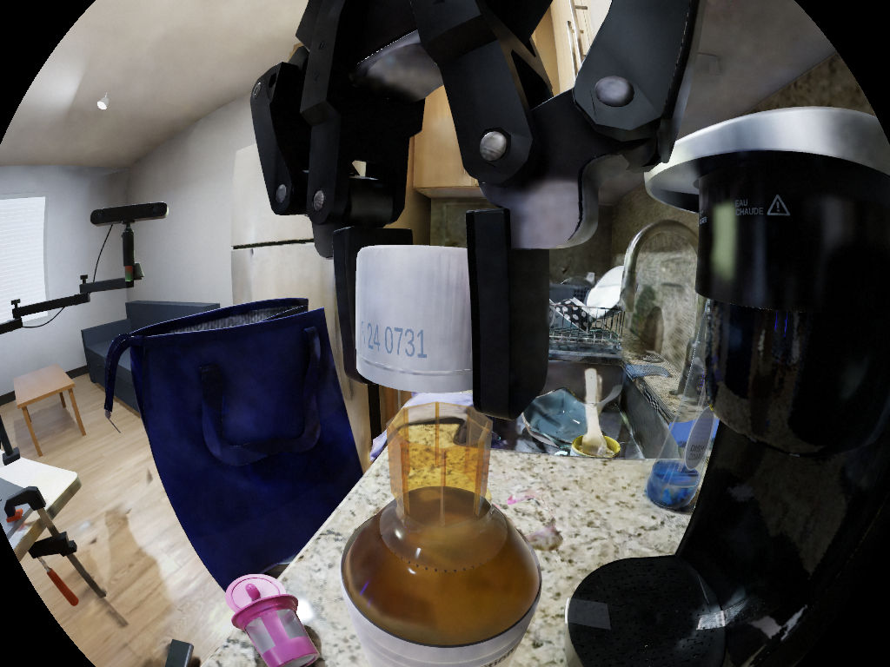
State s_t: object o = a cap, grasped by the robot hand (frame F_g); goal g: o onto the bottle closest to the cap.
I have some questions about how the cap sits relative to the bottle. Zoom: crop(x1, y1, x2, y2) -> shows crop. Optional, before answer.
crop(230, 190, 640, 600)
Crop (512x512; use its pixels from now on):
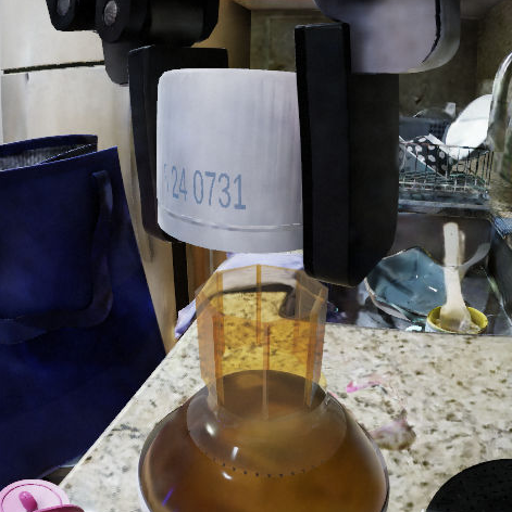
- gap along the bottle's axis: 0.016 m
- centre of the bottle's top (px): [262, 290]
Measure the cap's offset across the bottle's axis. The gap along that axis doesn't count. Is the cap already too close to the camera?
Yes
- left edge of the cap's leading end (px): [159, 215]
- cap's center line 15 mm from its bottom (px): [251, 133]
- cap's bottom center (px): [247, 220]
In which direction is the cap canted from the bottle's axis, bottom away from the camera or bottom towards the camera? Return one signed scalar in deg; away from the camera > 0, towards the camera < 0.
-1
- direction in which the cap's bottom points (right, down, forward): [-0.05, 0.98, 0.20]
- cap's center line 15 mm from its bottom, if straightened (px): [248, 133]
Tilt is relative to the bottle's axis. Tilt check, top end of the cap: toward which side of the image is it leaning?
Right
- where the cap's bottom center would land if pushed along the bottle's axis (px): [247, 299]
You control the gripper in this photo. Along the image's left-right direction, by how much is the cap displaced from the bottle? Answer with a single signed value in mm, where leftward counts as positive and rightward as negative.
+3 mm
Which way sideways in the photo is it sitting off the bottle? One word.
left
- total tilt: 2°
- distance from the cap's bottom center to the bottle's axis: 0.005 m
